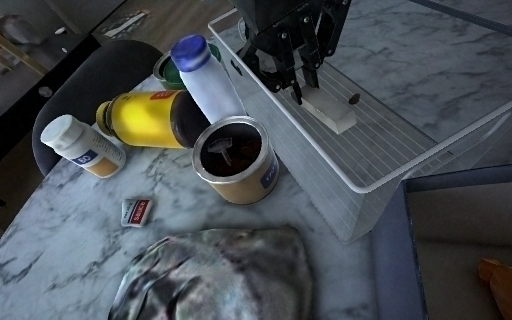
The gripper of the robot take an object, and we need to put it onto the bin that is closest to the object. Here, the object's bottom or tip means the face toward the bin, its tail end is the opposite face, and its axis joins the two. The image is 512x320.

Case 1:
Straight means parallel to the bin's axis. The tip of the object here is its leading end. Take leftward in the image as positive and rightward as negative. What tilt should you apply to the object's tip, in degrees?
12°
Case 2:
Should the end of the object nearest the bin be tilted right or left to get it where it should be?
left
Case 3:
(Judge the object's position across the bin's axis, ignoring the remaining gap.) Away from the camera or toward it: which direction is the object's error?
Away from the camera.
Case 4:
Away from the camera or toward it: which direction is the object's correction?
Toward the camera.
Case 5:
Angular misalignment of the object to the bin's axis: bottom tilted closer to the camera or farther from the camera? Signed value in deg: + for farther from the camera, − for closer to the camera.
-10
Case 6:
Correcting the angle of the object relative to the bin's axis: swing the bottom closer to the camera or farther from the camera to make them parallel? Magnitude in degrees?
farther, 10 degrees
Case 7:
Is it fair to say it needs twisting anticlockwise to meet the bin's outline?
Yes
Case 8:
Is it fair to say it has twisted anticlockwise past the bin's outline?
No
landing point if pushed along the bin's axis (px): [324, 121]
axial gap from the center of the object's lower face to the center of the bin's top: 19 mm
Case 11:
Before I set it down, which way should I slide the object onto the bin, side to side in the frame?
Right
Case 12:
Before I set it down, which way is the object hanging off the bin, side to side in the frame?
Left
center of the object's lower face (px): [323, 111]
